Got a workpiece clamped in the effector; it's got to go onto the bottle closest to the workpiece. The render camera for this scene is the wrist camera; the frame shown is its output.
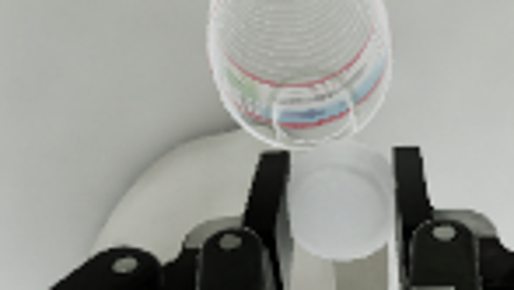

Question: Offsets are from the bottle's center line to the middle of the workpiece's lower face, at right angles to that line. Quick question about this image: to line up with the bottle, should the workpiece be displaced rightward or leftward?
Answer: It should be displaced leftward.

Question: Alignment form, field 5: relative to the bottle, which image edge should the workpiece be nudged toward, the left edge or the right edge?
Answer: Left edge

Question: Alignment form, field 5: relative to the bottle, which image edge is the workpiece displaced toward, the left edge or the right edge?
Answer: Right edge

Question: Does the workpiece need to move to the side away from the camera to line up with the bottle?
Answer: No

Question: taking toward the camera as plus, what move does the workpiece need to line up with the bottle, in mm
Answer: +3 mm

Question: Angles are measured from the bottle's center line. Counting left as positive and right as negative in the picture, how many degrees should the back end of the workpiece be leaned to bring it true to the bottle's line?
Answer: -6°

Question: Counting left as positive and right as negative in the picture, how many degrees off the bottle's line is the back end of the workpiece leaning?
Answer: 6°

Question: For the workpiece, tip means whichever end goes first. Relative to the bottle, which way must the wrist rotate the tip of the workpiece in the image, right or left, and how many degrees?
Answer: Left, 6 degrees
